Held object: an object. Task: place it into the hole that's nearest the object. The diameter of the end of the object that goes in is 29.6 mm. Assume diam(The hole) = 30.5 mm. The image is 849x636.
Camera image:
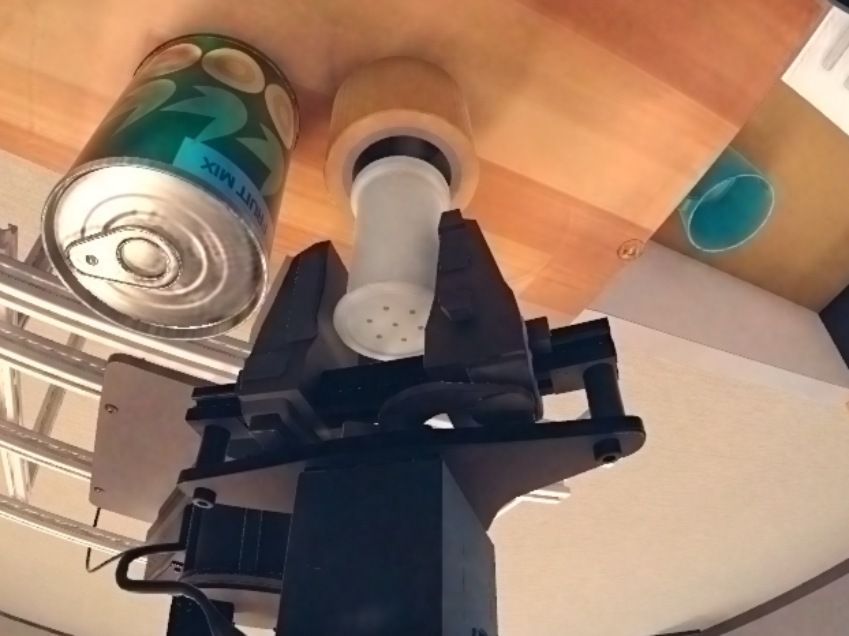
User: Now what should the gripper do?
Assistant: Tilt the object's rear end 2° right, pivoting on its leading end. Move the object 0.6 mm right and 2.3 mm towards the camera. Then push it straight in.
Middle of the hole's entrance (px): [401, 177]
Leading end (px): [400, 194]
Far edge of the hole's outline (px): [402, 216]
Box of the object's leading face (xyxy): [351, 154, 449, 231]
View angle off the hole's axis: 36°
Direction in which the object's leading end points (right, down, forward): [0.02, -0.62, 0.79]
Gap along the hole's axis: 5.5 mm
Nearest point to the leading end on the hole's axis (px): [402, 188]
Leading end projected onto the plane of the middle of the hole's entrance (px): [400, 183]
